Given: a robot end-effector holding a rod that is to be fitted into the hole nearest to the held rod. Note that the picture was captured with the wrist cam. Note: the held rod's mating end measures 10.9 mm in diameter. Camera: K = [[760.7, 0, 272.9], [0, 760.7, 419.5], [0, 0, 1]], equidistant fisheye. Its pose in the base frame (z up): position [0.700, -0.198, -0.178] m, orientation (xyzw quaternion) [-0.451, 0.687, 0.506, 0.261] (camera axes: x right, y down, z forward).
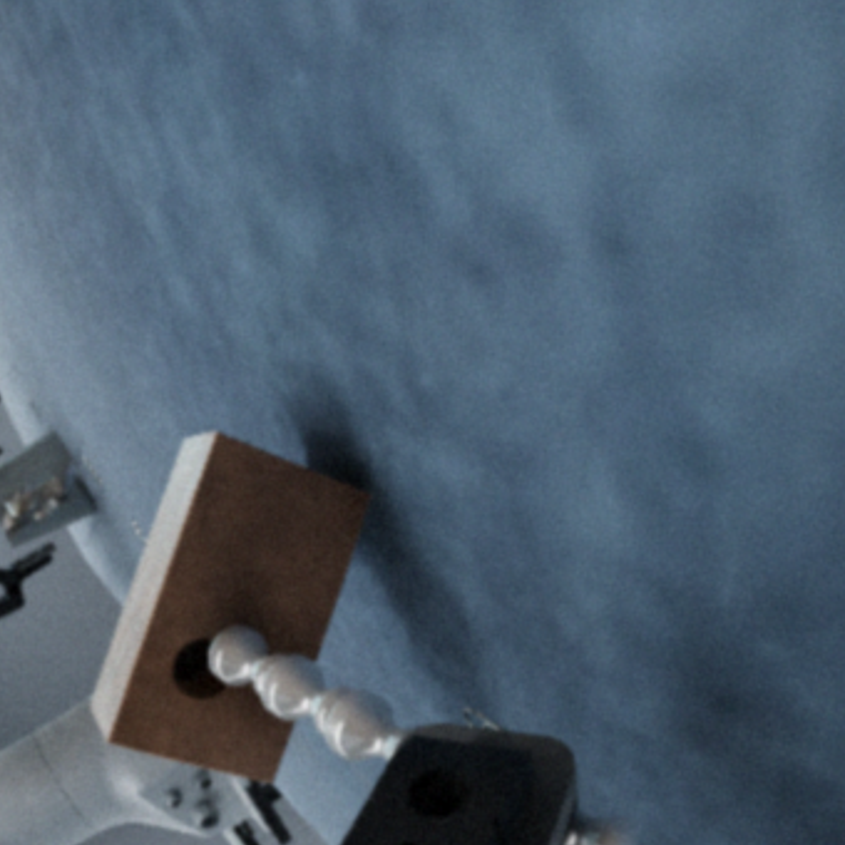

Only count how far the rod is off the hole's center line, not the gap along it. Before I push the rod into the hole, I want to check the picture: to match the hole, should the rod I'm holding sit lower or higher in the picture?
lower

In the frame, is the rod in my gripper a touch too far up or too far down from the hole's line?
up

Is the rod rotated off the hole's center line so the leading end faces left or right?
Left

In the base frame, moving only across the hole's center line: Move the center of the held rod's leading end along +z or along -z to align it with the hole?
+z

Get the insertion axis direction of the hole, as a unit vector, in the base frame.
[0.00, 1.00, 0.00]

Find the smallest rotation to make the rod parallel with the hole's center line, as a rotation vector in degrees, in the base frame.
[-10, 0, 16]

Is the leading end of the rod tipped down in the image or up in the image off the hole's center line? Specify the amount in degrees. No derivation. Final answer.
9 degrees up
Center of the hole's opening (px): [203, 669]
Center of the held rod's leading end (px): [231, 651]
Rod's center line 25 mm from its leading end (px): [320, 702]
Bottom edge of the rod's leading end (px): [229, 678]
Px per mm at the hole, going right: 5.3
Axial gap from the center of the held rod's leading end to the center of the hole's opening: 2.3 mm
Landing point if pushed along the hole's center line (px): [227, 649]
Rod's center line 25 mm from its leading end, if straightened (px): [281, 684]
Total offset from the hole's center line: 5.9 mm
